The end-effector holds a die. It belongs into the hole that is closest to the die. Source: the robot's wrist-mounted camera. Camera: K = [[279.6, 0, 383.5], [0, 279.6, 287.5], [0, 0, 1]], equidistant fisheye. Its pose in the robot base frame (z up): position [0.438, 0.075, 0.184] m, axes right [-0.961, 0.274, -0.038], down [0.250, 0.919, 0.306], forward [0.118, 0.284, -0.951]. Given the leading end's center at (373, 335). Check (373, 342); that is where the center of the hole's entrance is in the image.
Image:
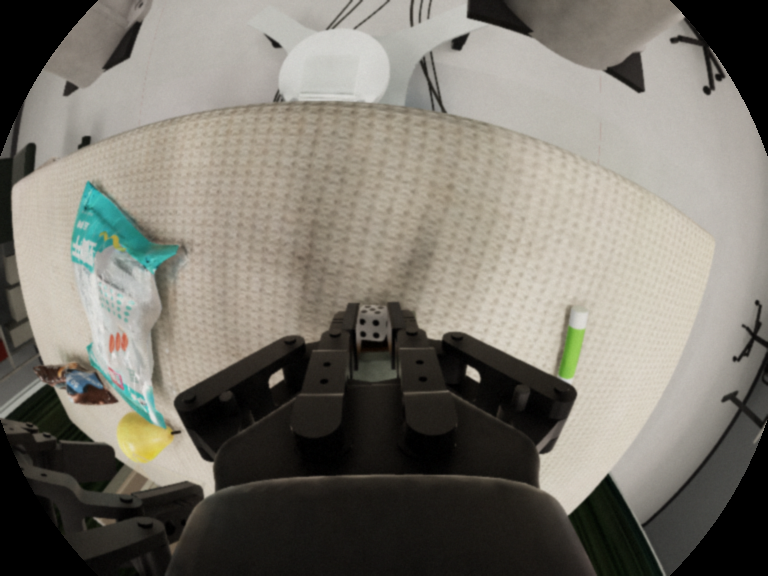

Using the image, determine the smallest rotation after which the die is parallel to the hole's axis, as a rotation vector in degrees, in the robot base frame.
[-1, 0, 4]
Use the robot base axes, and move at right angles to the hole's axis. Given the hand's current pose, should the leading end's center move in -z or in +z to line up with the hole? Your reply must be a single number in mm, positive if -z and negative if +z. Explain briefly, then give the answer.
Move right ≈ -0.5 mm, along [-0.97, 0.19, -0.12]
Move away from the camera ≈ -0.4 mm, along [0.12, -0.02, -0.99]
z: -0.5 × -0.12 + -0.4 × -0.99 = 0.5 mm
Answer: -0.5
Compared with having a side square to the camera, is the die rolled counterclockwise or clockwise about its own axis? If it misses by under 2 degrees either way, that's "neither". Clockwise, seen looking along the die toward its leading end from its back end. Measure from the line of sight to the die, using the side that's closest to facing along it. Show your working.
Across its leading end, its midline runs from (360, 334) to (386, 336)
Square to the camera, that would run from (359, 335) to (386, 334)
So it's rolled about 15° clockwise
Answer: clockwise
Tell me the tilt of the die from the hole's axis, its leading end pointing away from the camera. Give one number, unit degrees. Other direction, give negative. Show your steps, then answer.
Leading end at (373, 335)
10 mm back along its center line: (372, 319)
If it were straight, that would be at (371, 319)
The difference has a component of 0.0 px away from the camera
At about 0.72 px/mm, that's 0.0 / 0.72 = 0.0 mm
Its back end leans asin(0.0 / 10) = 0° that way
Answer: 0
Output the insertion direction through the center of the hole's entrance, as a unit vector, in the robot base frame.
[0.20, 0.98, 0.00]
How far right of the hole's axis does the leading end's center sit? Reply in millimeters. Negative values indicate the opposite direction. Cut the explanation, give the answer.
0.5
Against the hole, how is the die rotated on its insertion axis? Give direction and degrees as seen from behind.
Clockwise 10°
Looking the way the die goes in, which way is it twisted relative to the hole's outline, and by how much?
Clockwise, 10°
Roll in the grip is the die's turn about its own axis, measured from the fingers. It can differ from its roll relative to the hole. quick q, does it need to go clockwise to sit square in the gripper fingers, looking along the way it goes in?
no
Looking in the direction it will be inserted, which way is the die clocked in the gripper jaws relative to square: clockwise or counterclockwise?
Clockwise
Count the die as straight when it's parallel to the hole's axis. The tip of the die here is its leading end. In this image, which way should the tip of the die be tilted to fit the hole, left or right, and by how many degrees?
Right, 4 degrees
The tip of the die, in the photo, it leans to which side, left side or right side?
left
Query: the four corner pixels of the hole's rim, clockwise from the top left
(358, 334), (390, 333), (389, 349), (353, 351)
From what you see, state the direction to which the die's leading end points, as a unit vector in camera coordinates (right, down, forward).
[0.01, 0.95, 0.30]
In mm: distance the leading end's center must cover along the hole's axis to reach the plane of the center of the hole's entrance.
4.1 mm
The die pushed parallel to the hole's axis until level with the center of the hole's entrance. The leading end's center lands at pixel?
(374, 341)
